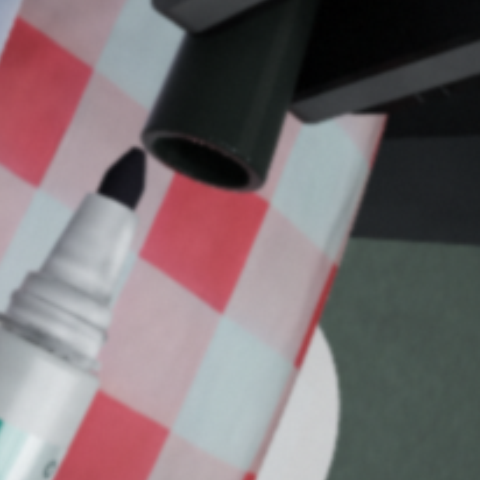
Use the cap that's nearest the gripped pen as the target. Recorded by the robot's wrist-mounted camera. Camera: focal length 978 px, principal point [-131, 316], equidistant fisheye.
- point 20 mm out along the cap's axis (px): [140, 313]
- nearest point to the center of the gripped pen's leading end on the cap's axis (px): [195, 178]
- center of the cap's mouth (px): [201, 162]
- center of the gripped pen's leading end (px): [139, 149]
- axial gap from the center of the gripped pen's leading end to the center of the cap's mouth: 2.1 mm
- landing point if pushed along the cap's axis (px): [146, 134]
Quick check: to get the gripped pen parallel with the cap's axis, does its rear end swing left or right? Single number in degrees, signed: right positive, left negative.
3
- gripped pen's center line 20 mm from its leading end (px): [67, 299]
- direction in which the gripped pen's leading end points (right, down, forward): [0.45, -0.89, -0.04]
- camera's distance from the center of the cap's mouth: 12.1 cm
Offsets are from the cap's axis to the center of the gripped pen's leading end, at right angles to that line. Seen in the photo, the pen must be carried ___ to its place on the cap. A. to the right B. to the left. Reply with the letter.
A
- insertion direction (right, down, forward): [0.41, -0.91, 0.04]
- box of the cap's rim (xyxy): [152, 136, 249, 187]
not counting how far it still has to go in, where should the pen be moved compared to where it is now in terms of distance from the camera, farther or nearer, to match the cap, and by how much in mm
farther, 2.0 mm
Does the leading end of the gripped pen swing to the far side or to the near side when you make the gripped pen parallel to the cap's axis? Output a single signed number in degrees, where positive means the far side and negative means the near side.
4
